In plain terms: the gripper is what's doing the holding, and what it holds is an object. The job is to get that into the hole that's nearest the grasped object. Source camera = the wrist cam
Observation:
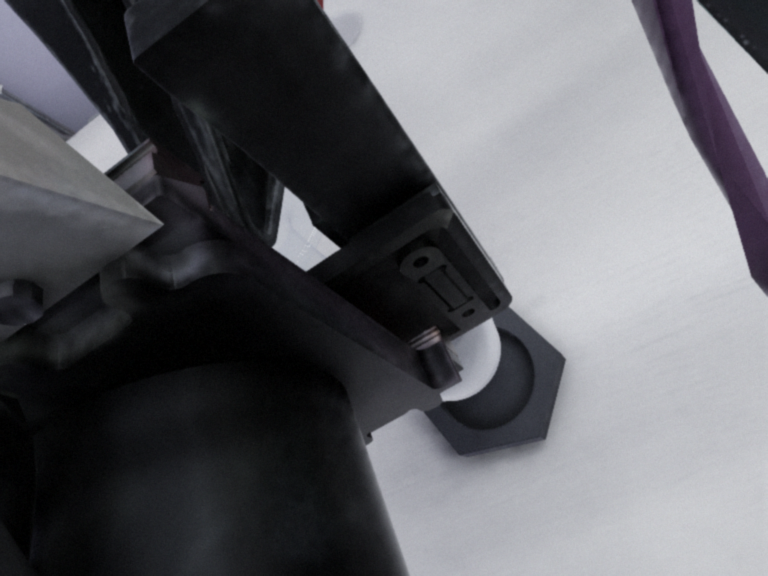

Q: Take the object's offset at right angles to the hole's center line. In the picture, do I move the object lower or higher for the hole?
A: Move it lower in the picture.
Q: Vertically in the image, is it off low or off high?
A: High
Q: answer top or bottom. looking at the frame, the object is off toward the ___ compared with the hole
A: top
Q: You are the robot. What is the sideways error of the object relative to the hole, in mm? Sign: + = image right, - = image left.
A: -12.6 mm
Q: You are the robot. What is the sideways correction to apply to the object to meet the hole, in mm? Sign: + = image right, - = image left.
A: +12.6 mm
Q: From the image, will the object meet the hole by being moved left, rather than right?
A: No
